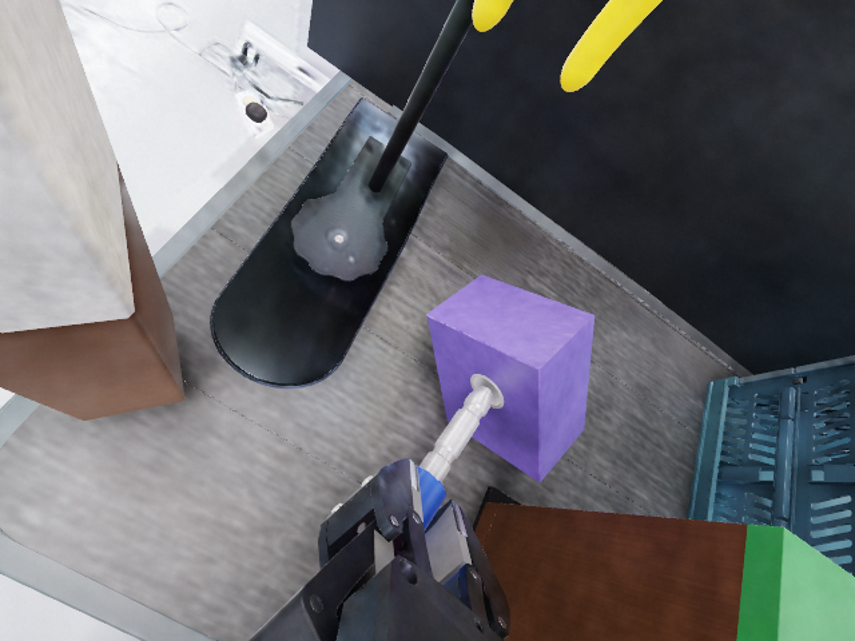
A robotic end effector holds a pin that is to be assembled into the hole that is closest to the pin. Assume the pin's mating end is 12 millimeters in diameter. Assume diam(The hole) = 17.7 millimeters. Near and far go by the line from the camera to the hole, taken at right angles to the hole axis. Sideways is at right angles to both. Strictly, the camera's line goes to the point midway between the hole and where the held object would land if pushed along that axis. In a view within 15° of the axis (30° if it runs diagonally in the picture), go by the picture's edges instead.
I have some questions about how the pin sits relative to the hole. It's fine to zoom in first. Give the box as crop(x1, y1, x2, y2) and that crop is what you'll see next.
crop(400, 320, 550, 470)
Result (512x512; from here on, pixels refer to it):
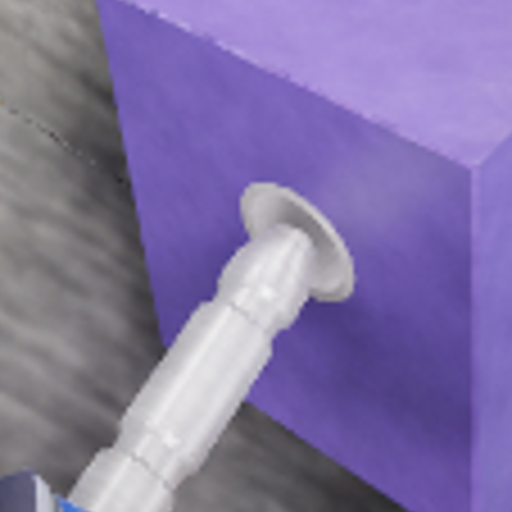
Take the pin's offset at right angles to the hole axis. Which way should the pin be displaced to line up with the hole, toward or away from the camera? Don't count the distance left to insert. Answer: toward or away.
away
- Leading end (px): [294, 240]
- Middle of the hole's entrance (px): [296, 242]
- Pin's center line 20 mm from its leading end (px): [226, 343]
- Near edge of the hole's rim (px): [318, 221]
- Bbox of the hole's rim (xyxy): [251, 193, 342, 290]
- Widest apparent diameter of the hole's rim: 120 px
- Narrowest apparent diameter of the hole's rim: 58 px
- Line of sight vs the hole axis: 60 degrees
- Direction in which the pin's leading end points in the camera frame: [0.55, -0.63, 0.54]
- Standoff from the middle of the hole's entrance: 2.3 mm
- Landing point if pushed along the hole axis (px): [304, 231]
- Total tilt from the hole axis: 11 degrees
